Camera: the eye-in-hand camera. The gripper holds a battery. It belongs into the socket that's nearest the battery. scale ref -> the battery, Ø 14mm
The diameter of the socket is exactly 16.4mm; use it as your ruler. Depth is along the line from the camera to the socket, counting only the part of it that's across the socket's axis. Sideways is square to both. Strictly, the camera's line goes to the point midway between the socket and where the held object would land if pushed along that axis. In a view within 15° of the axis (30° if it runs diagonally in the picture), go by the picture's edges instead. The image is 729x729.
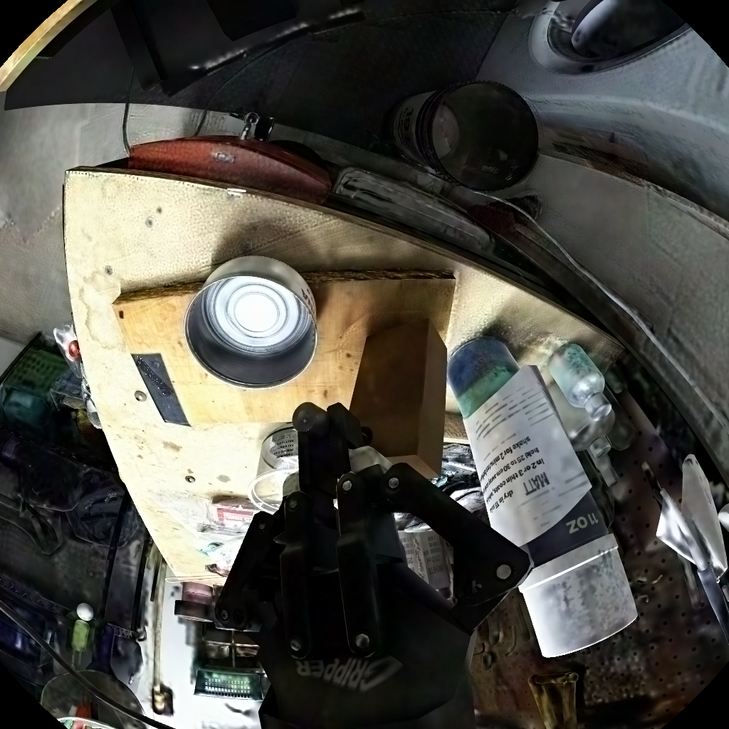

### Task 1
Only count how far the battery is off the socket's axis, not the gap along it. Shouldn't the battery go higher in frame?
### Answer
Yes

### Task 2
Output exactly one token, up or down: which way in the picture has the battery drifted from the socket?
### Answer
down

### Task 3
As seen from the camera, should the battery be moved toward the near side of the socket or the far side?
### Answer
far

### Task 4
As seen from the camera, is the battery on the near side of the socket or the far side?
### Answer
near

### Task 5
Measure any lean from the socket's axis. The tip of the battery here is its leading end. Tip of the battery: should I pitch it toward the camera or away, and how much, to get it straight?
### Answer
Toward, 12°

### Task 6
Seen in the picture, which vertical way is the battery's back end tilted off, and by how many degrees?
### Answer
Down, 6°

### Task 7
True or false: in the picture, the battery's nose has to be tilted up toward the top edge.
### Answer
False

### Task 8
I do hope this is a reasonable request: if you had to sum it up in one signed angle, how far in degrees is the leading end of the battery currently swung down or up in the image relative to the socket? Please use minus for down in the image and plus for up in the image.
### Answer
+6°
